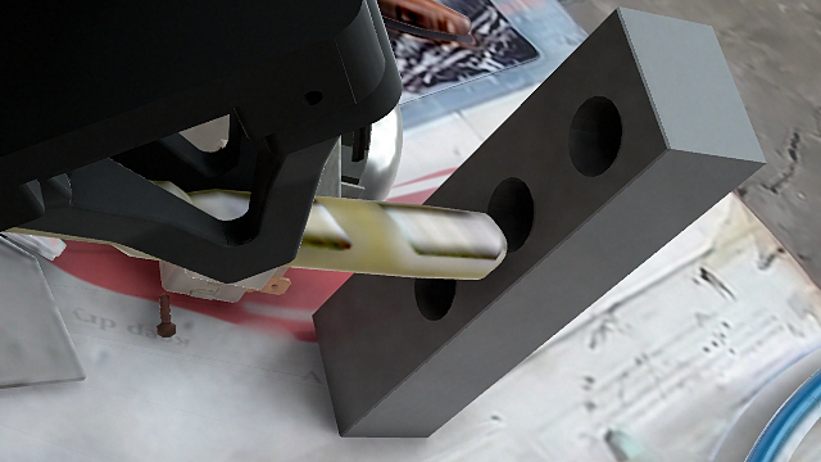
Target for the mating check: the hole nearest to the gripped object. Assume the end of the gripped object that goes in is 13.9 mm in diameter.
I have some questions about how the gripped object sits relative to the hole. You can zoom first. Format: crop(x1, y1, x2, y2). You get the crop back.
crop(300, 90, 640, 430)
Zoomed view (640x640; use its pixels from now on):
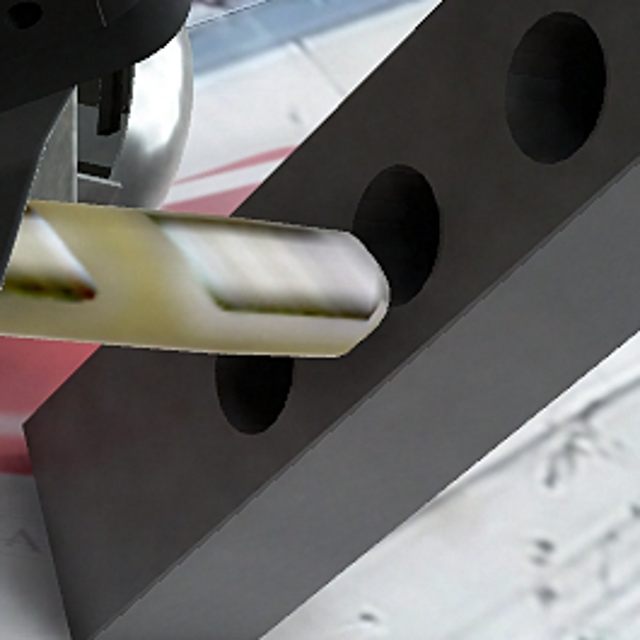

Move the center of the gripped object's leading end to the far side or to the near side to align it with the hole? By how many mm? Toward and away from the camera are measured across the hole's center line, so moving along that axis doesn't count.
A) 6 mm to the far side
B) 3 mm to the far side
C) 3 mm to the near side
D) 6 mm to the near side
A

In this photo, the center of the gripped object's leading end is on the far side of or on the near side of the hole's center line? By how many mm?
near side, 6 mm

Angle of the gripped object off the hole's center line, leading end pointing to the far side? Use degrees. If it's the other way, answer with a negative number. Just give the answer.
-1.5

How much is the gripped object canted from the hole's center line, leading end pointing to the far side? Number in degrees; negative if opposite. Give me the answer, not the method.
-1.5

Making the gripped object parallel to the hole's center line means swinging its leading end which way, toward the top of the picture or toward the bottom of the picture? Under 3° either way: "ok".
ok
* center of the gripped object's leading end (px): (373, 297)
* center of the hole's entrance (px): (394, 236)
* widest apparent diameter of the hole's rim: 143 px
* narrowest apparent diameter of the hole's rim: 87 px
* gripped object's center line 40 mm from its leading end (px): (55, 271)
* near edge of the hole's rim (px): (439, 240)
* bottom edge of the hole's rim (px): (387, 308)
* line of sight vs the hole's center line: 52.6°
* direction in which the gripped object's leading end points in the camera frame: [0.84, 0.07, 0.54]
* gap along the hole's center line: 7 mm
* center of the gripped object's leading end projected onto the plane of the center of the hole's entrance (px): (422, 301)
